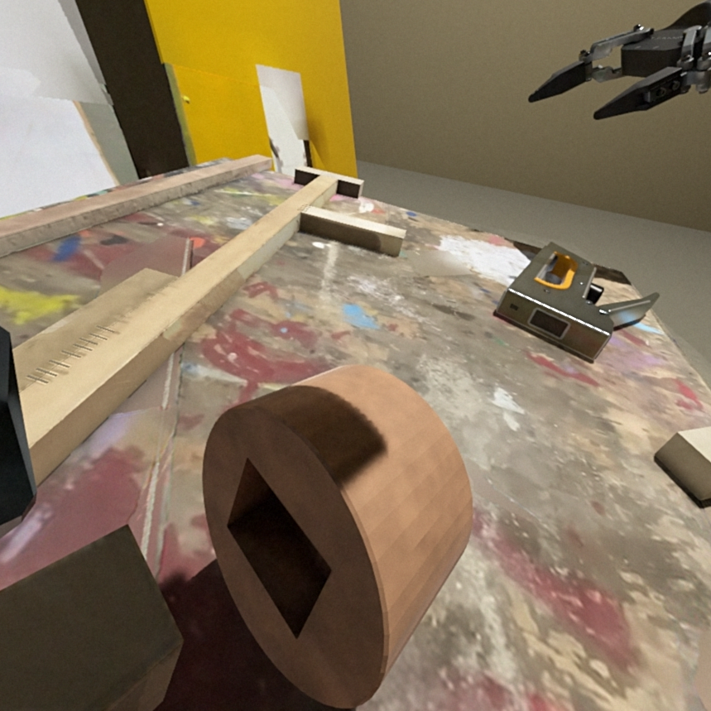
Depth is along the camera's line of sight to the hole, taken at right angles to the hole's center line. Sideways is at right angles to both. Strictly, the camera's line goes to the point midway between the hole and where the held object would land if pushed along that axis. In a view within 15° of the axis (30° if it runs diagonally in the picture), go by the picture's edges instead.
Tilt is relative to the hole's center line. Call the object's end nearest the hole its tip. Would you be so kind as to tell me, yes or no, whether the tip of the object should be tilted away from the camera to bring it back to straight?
No
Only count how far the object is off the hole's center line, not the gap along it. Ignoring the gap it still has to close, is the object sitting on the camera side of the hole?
No
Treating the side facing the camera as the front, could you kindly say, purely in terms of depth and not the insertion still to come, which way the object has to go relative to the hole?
Toward the front
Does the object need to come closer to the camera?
Yes.
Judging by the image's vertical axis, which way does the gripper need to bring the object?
Down
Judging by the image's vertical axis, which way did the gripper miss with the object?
Up
